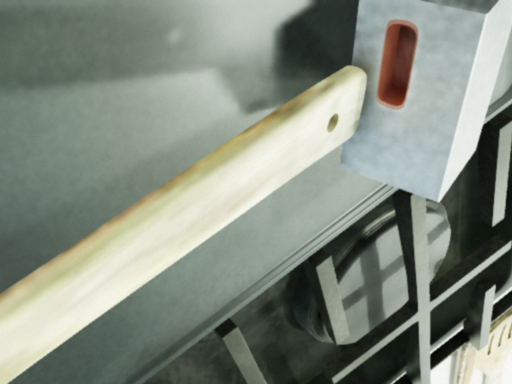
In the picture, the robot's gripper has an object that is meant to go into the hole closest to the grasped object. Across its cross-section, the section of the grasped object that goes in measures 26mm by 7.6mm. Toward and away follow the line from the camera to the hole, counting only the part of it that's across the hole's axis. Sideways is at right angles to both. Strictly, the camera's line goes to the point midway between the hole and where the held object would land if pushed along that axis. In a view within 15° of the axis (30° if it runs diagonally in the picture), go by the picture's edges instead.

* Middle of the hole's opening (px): (396, 66)
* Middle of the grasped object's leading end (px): (355, 98)
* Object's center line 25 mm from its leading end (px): (316, 126)
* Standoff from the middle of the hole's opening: 2.0 mm
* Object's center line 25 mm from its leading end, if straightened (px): (318, 136)
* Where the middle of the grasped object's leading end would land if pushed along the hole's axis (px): (357, 95)
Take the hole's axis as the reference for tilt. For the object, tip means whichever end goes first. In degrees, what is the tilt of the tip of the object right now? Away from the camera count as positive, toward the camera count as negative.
+5°
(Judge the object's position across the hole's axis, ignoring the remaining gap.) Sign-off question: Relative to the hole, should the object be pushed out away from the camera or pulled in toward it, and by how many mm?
In toward the camera, 17.7 mm
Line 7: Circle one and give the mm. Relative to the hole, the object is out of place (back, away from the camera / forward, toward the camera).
Back, away from the camera, 17.7 mm
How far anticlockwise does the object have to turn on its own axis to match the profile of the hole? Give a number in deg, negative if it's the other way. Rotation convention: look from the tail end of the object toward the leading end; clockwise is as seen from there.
1
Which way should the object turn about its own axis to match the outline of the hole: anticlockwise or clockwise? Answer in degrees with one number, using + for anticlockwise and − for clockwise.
1
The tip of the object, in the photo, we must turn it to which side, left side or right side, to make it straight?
left
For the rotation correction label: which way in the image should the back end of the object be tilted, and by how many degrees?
Right, 6°
